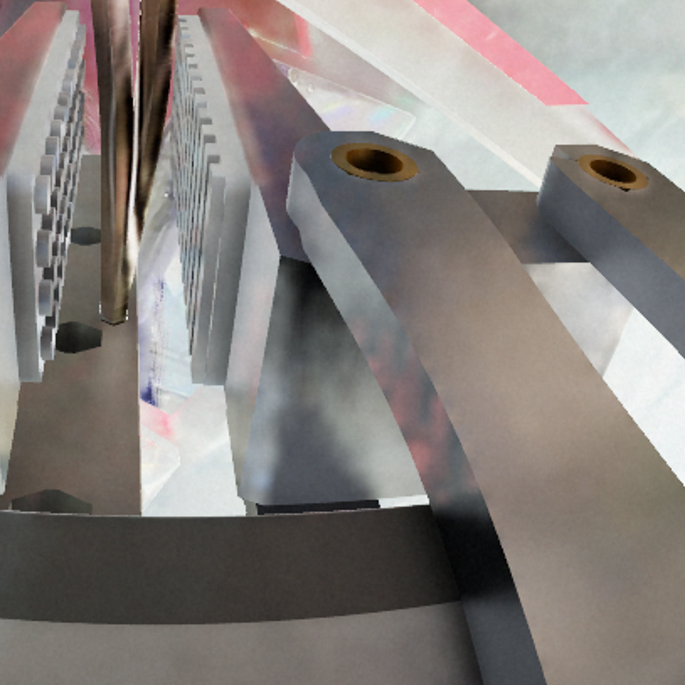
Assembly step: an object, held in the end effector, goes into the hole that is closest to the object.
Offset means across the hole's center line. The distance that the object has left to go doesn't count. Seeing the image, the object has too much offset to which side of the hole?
The right

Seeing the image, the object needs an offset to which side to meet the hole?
The left

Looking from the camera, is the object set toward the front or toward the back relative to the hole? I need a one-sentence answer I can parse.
It is set toward the back.

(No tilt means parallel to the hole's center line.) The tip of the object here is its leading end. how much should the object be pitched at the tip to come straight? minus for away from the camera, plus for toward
+10.4°
